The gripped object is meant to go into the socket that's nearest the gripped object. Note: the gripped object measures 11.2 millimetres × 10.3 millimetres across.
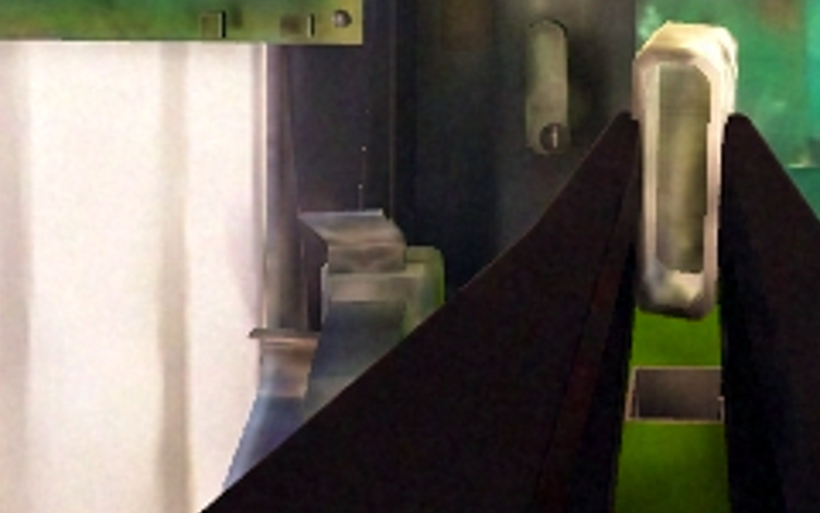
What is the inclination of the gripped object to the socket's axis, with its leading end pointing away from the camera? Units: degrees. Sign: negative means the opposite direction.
9
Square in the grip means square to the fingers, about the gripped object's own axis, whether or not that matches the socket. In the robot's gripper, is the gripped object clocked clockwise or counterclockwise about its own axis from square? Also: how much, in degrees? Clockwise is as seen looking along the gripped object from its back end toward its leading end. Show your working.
Across its leading end, its midline runs from [641, 286] to [718, 298]
Square in the fingers, that would run from [639, 291] to [719, 292]
So it's rolled about 13° clockwise
=> Clockwise, 13 degrees
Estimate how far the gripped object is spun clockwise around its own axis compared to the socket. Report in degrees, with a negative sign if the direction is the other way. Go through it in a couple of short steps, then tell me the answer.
Across its leading end, its midline runs from [641, 286] to [718, 298]
Matched to the socket, that would run from [640, 291] to [719, 293]
So it's rolled about 11° clockwise
=> 11
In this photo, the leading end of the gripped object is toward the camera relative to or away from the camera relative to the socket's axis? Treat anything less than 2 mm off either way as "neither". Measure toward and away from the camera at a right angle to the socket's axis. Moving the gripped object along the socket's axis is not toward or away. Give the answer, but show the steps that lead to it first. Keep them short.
Leading end at [679, 292], socket at [678, 392]
Gap along the axis ≈ 16.3 mm
Pushed straight in, it lands at [677, 412]
Its miss has a component of 19.2 px toward the camera
Scale that way ≈ 4.55 px/mm
Offset = 19.2 / 4.55 = 4.2 mm
=> Toward
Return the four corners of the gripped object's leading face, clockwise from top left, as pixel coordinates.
[651, 264], [725, 275], [711, 323], [630, 311]
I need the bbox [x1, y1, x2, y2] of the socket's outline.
[629, 367, 724, 420]
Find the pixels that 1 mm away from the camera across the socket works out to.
4.4
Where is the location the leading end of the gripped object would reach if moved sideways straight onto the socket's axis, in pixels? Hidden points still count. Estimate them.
[680, 277]
